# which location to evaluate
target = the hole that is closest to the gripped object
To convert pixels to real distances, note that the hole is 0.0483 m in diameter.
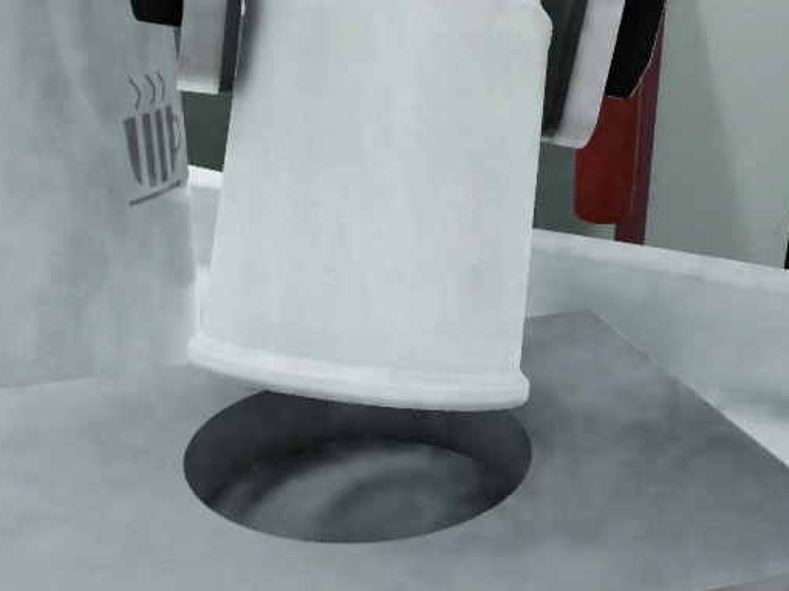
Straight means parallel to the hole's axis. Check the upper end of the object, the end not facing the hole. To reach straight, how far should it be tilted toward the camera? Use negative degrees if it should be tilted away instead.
18°

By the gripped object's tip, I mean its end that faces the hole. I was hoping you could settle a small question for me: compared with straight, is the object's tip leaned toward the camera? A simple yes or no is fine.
Yes

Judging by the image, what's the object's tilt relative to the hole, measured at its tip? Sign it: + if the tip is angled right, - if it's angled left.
-9°

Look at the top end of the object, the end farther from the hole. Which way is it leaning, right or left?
Right

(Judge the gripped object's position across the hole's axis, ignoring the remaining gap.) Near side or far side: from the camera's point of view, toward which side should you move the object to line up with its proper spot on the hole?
Far side
